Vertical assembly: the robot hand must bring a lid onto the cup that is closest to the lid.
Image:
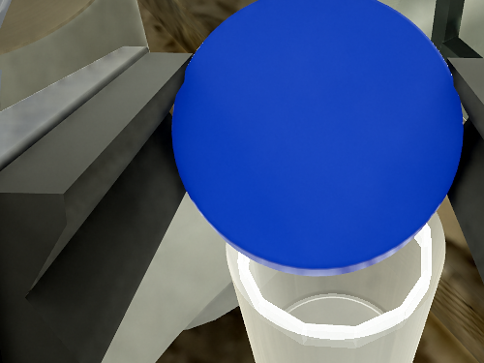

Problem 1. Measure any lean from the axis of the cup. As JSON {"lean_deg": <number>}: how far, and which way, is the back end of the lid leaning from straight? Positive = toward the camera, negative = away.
{"lean_deg": 26}

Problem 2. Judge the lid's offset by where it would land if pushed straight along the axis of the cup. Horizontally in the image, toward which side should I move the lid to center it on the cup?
The right.
